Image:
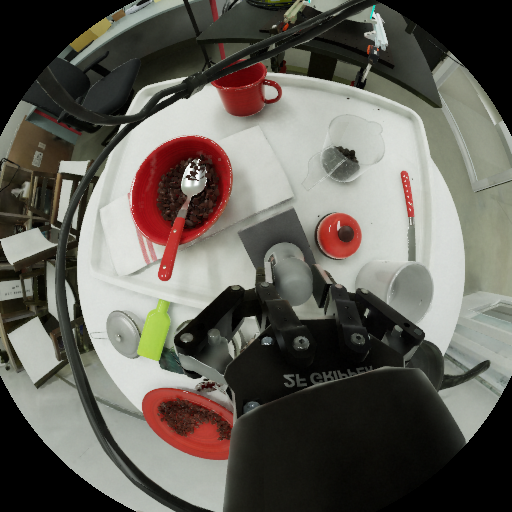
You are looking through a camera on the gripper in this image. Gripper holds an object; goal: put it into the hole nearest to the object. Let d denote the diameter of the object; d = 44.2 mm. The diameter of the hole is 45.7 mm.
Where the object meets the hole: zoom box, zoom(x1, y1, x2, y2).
zoom(250, 210, 350, 310)
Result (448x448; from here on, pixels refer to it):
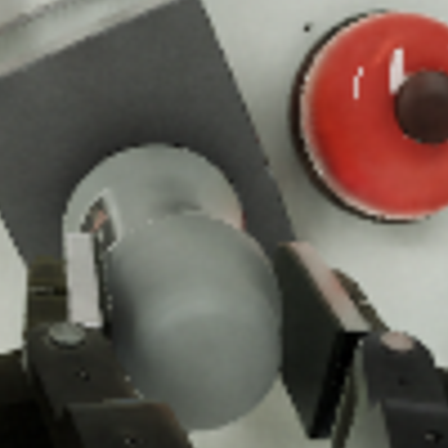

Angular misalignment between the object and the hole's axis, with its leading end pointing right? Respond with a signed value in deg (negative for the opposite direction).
-6

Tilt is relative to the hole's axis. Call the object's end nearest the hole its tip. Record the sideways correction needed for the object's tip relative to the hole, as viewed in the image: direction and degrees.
Right, 6°

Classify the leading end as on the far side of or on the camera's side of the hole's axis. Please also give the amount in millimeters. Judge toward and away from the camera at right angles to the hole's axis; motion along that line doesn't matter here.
2.2 mm to the camera's side

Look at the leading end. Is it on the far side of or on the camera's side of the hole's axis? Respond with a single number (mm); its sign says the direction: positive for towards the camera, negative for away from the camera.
2.2

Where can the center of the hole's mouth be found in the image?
(155, 230)

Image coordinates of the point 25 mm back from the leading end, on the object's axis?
(167, 270)

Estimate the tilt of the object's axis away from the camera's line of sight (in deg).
21

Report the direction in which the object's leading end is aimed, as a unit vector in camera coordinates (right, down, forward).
[0.00, -0.31, 0.95]

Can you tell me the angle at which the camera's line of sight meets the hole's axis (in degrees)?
21

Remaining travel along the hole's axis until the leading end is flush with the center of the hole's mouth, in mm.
Unclear at this size: probably 3 to 27 mm. A closer look would help.

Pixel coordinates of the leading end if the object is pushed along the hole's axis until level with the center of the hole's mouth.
(152, 223)
